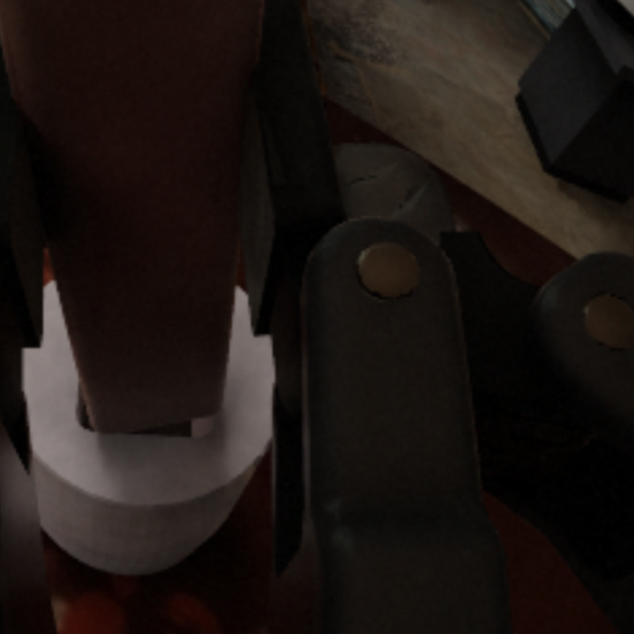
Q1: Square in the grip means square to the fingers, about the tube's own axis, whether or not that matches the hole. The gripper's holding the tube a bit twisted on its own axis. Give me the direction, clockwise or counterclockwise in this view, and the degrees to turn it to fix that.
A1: Clockwise, 8°

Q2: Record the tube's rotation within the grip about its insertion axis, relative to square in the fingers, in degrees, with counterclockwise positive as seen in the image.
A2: +8°

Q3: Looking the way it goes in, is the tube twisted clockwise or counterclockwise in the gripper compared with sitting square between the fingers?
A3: It's twisted counterclockwise in the gripper.

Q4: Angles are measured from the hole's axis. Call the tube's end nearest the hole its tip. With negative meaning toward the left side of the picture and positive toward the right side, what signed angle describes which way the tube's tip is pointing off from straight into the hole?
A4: +6°

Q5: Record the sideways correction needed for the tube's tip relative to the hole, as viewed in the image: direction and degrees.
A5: Left, 6°

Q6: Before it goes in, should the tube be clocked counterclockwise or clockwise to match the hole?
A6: clockwise

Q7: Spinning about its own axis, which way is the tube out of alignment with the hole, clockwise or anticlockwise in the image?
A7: It's out anticlockwise.

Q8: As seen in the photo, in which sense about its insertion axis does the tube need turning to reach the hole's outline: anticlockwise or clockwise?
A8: clockwise
